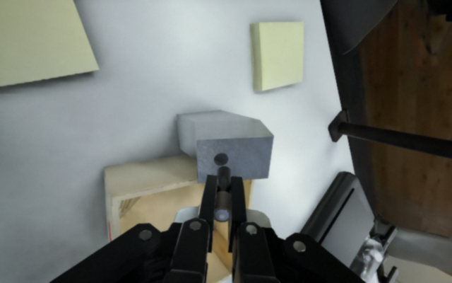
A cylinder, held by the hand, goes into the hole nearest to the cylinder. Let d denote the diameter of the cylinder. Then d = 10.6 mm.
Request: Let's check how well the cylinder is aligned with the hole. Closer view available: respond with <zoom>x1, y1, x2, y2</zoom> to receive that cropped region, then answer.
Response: <zoom>180, 130, 280, 230</zoom>
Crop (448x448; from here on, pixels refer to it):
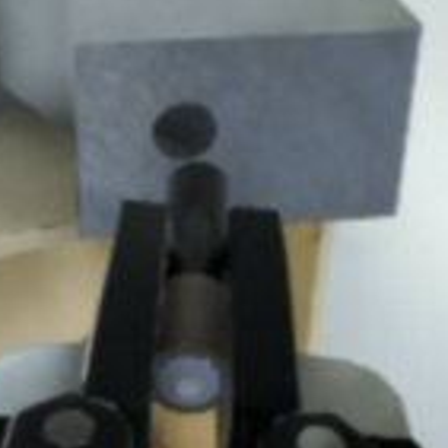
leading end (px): (197, 189)
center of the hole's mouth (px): (184, 131)
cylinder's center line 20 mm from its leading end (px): (194, 263)
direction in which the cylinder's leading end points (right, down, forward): [0.02, -0.39, 0.92]
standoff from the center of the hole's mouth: 12.8 mm
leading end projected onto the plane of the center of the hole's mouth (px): (186, 147)
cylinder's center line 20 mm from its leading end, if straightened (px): (218, 268)
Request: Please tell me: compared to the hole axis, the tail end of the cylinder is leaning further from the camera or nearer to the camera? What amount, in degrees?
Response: 4.9 degrees nearer
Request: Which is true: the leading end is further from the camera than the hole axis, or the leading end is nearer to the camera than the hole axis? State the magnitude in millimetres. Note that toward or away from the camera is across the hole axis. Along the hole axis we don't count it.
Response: 3.2 mm further
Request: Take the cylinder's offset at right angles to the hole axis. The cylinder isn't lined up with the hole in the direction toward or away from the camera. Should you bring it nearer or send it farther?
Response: Nearer
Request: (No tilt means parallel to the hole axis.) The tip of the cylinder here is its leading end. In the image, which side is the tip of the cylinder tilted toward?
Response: Right
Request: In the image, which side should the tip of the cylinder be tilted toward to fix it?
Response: Left
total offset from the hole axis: 3.3 mm
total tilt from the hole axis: 10.3 degrees
